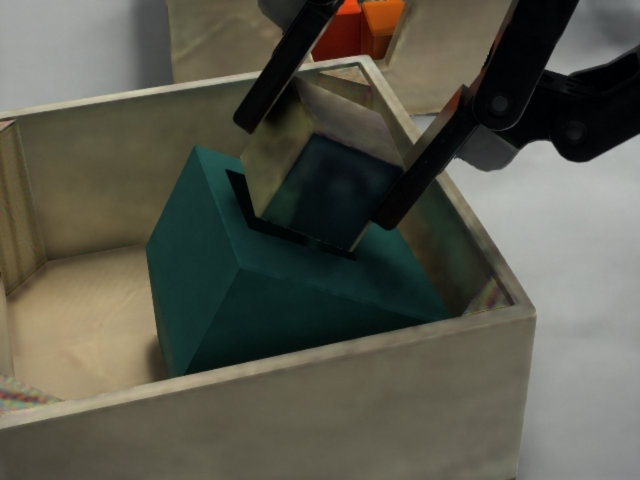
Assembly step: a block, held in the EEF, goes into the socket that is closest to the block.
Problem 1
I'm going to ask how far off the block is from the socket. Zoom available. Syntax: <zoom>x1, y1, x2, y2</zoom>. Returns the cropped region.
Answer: <zoom>120, 40, 420, 340</zoom>
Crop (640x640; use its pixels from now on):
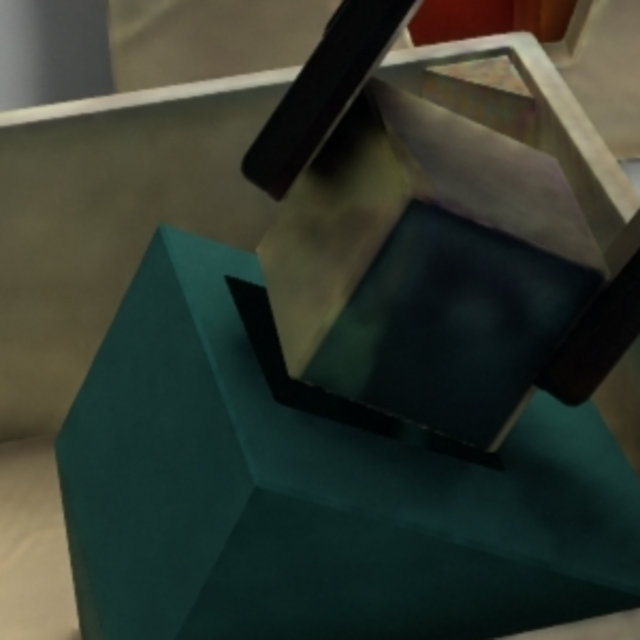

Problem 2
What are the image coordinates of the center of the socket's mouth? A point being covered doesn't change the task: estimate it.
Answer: x=362, y=371

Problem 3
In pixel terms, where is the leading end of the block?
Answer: x=371, y=351

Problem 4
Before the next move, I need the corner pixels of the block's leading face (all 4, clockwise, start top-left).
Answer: x=253, y=249, x=447, y=327, x=495, y=457, x=286, y=378

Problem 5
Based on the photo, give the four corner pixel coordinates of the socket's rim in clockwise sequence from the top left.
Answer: x=222, y=273, x=438, y=344, x=507, y=473, x=275, y=403

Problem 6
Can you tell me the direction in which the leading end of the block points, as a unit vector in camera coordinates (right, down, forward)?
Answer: [-0.50, 0.76, 0.42]

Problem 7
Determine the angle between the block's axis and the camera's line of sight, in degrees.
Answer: 66

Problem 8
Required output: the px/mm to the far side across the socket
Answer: 3.0

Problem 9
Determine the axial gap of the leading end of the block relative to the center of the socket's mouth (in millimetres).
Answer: 4.2

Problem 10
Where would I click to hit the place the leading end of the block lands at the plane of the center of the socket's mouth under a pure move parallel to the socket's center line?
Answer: x=357, y=379

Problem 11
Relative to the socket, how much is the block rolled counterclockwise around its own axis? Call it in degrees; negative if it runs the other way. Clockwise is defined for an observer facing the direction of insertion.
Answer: -2

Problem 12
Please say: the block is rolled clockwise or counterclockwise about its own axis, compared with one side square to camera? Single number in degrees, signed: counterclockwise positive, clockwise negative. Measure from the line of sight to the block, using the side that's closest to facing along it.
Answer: 26

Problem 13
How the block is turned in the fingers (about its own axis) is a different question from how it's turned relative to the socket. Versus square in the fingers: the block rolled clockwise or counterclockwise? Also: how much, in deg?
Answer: 25° counterclockwise

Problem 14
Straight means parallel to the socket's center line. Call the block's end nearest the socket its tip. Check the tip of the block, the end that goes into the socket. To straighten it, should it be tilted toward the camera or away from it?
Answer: Toward the camera

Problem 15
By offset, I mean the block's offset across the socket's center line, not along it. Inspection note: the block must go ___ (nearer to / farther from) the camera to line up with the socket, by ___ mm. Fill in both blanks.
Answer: Farther from, 3.1 mm

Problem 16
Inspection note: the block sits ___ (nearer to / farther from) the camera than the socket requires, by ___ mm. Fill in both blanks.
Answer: Nearer to, 3.1 mm

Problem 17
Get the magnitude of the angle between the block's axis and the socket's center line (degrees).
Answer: 5
